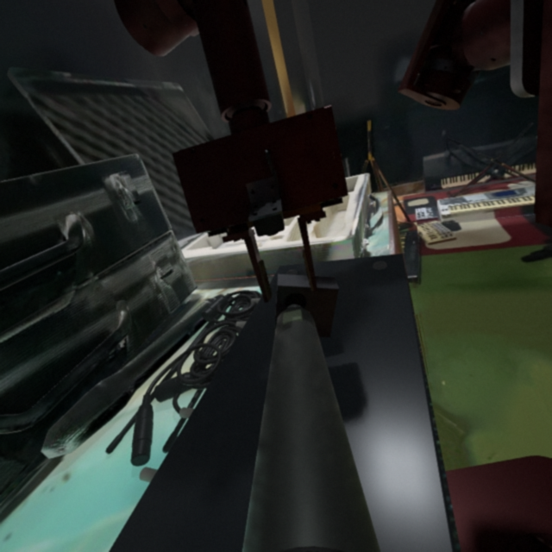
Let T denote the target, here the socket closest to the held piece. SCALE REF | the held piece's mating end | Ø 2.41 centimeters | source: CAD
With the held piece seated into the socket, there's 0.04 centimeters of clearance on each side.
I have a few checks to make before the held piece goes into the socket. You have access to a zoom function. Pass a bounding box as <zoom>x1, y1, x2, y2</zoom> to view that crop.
<zoom>240, 270, 360, 390</zoom>
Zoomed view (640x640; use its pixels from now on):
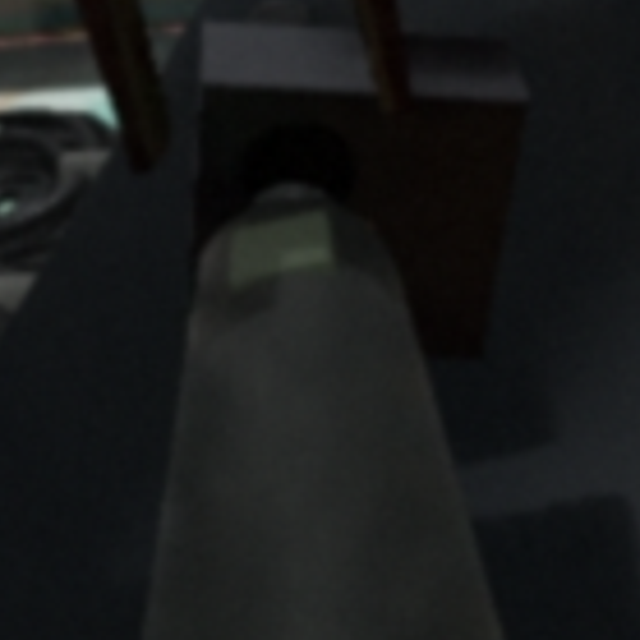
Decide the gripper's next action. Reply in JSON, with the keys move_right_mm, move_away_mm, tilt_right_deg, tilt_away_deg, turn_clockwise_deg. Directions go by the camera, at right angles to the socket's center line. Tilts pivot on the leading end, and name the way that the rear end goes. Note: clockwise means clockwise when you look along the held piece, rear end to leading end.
{"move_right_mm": 1.9, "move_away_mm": -6.0, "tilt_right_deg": 0, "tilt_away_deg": 16, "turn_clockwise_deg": 0}
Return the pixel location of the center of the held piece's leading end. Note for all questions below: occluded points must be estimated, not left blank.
(293, 236)
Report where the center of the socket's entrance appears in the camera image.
(297, 174)
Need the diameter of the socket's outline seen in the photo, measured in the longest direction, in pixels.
120 px
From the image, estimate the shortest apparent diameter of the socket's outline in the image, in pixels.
101 px
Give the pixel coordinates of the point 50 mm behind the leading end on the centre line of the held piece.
(299, 334)
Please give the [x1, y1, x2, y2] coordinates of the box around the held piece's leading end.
[238, 183, 348, 288]
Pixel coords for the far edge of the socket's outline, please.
(301, 224)
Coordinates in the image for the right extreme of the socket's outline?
(357, 170)
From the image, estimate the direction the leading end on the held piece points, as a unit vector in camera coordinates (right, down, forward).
[0.04, -0.20, 0.98]
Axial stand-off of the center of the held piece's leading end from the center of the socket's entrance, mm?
13.3 mm
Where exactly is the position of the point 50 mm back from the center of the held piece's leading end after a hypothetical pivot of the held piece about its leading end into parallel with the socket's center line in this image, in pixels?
(306, 403)
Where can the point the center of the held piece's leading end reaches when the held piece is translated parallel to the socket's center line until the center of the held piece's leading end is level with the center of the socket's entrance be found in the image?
(290, 199)
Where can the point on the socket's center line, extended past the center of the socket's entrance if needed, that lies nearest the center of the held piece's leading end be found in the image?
(300, 210)
